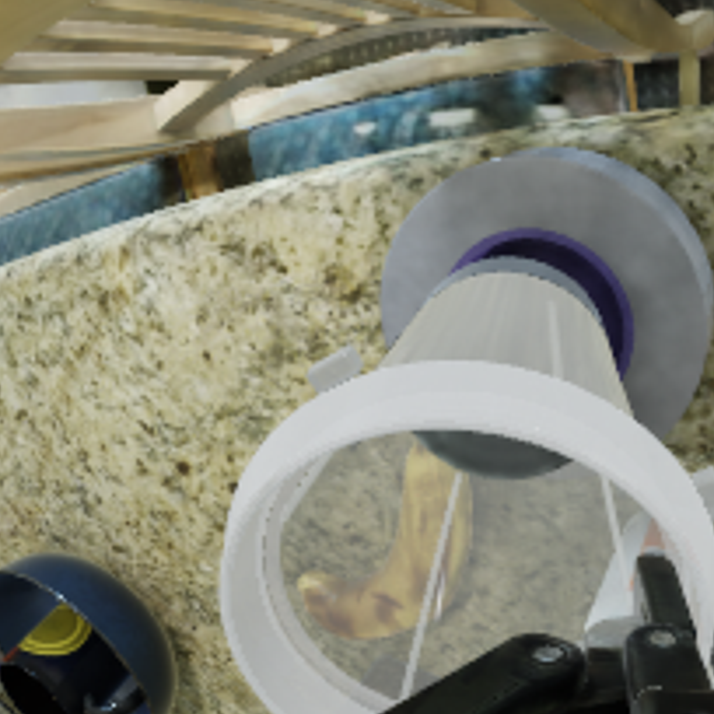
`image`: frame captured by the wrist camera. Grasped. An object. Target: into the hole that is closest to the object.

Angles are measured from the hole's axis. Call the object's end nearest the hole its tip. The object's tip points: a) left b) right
a
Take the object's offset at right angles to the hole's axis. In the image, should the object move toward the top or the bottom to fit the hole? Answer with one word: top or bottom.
bottom
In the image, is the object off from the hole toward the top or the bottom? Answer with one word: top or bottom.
top
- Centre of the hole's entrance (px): (533, 327)
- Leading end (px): (509, 349)
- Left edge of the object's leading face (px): (414, 350)
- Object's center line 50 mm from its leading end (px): (500, 406)
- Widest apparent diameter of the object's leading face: 192 px
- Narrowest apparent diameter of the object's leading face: 177 px
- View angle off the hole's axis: 25 degrees
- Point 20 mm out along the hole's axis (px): (518, 343)
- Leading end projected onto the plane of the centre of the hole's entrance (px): (538, 320)
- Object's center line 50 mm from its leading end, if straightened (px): (457, 403)
